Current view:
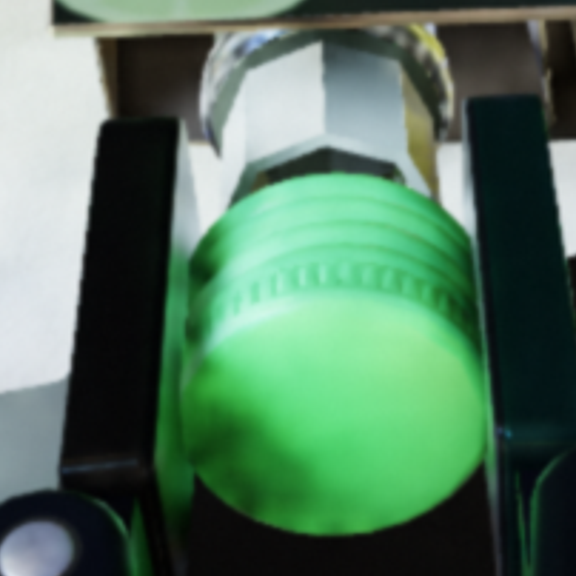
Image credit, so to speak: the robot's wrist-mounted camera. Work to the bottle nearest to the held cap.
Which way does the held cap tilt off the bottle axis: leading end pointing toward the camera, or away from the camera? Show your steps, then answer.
If it were straight, the held cap would be seen about 44° from end-on
It's seen about 38° from end-on
Its tail end leans 44 - 38 = 6° toward the camera, so its leading end points away from the camera
=> away
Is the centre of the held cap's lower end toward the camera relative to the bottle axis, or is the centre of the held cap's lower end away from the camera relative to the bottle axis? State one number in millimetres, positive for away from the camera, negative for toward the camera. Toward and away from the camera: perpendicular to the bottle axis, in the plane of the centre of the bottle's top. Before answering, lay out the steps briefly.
Leading end at (335, 286), bottle at (331, 218)
Gap along the axis ≈ 13.3 mm
Pushed straight on, it lands at (331, 184)
Its miss has a component of 33.6 px toward the camera
Scale that way ≈ 8.25 px/mm
Offset = 33.6 / 8.25 = 4.1 mm
=> -4.1
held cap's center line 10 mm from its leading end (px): (337, 364)
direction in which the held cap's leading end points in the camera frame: [-0.06, -0.48, 0.88]
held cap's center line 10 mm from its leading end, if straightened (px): (338, 373)
